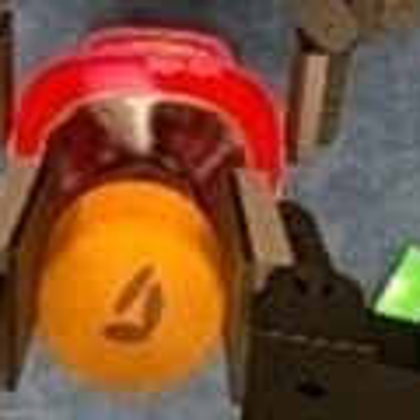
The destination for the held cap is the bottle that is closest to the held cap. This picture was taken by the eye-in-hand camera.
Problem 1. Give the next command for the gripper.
Tilt the held cap's rear end 8° closer to the camera, pivoting on its leading end. Move the held cap 2 mm closer to the camera. Then push it straight on.
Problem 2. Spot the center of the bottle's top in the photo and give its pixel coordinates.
[137, 244]
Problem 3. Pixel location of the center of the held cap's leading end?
[133, 262]
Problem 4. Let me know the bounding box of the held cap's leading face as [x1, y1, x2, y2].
[47, 180, 220, 340]
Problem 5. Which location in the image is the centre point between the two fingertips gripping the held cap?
[134, 232]
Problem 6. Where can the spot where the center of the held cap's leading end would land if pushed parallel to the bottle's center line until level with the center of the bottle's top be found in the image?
[134, 255]
